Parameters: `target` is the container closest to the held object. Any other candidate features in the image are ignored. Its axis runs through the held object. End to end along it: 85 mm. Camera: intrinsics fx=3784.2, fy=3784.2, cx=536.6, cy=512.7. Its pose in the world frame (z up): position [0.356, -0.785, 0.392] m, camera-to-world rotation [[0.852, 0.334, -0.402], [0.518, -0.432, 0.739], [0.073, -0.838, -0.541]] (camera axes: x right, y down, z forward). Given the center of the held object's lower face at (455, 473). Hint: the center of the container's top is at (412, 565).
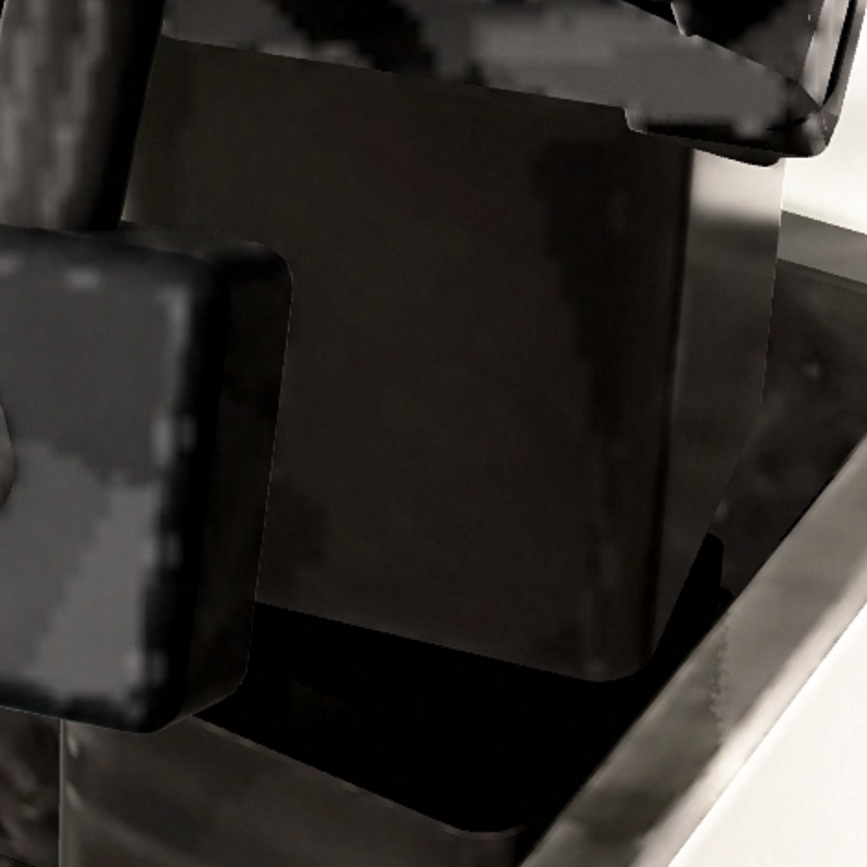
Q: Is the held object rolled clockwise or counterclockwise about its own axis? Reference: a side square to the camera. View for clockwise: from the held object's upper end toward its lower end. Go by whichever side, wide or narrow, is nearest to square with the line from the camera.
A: clockwise

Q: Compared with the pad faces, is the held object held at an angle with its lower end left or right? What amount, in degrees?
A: left, 3.8 degrees

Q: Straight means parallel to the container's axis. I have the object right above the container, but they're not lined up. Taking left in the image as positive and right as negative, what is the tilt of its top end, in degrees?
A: 1.6°

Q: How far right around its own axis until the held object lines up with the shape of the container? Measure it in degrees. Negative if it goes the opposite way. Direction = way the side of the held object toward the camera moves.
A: -14.5

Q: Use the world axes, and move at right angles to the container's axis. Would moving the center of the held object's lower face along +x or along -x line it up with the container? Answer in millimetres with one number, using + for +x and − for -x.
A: 3.2

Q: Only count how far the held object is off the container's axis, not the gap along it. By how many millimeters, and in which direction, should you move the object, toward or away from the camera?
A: 14.2 mm toward the camera

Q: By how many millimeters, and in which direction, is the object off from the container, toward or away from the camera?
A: 14.2 mm away from the camera

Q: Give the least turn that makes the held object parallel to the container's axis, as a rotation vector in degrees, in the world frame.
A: [-7, -2, 0]

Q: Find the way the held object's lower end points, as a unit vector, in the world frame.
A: [-0.03, 0.11, -0.99]

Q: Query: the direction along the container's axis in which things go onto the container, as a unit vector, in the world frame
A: [0.00, 0.00, -1.00]

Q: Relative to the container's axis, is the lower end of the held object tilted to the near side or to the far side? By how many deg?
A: far side, 6.6 degrees
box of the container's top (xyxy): [74, 391, 735, 767]
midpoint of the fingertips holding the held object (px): (486, 69)
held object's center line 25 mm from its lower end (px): (461, 317)
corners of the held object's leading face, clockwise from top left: (295, 276), (773, 382), (636, 696), (112, 570)
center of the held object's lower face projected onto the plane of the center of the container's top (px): (452, 507)
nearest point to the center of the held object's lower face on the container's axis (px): (414, 530)
